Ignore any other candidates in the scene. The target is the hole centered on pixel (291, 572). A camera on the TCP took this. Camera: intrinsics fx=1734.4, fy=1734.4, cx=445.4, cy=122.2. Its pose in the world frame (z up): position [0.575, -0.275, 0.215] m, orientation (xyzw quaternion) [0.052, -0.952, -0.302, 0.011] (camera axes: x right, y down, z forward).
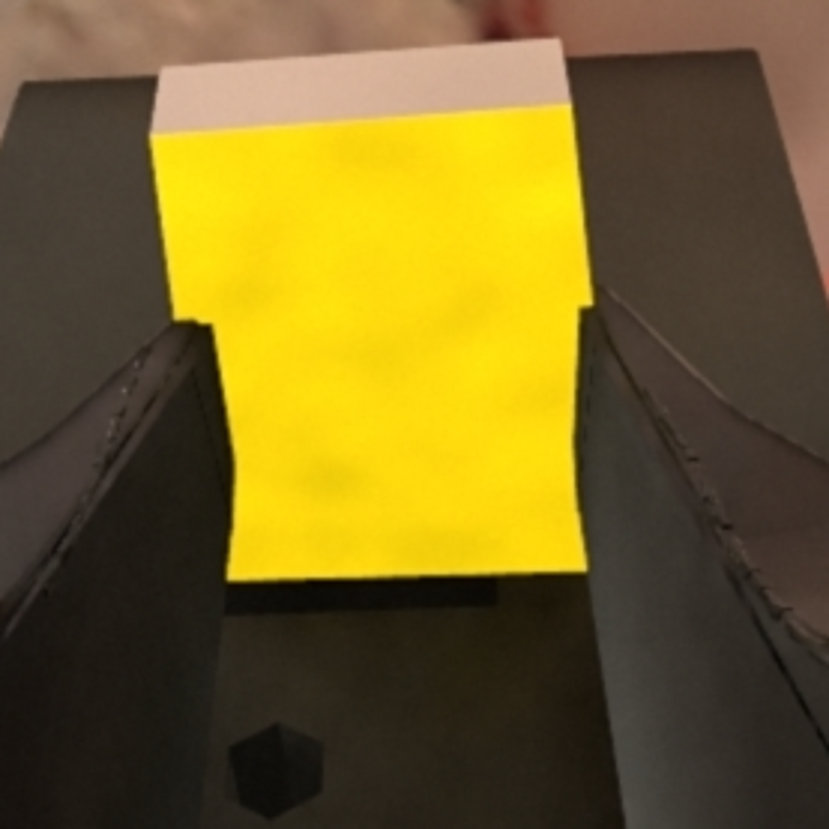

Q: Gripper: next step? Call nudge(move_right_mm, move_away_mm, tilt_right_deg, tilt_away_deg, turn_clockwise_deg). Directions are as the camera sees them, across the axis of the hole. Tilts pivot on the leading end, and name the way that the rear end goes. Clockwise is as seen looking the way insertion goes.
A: nudge(-11.9, -0.2, -3, 2, 2)
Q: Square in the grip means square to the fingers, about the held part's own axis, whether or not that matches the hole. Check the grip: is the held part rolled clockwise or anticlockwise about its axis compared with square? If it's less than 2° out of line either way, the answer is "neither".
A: neither
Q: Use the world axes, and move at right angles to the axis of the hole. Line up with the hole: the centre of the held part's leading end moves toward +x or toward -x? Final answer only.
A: +x
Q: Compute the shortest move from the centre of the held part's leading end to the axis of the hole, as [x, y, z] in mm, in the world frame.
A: [11.6, 1.8, 1.9]
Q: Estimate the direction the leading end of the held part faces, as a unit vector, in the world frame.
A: [-0.09, 1.00, -0.02]
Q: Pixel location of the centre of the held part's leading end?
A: [414, 537]
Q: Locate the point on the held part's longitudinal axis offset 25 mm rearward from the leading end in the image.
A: [414, 342]
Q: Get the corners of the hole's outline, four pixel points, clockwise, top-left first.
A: [94, 541], [495, 526], [498, 605], [78, 621]
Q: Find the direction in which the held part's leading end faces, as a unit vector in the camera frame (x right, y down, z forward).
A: [-0.01, 0.80, 0.59]
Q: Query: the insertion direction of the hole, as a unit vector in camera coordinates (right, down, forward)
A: [0.05, 0.82, 0.57]
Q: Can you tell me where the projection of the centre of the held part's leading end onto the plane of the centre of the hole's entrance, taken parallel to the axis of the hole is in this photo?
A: [416, 553]
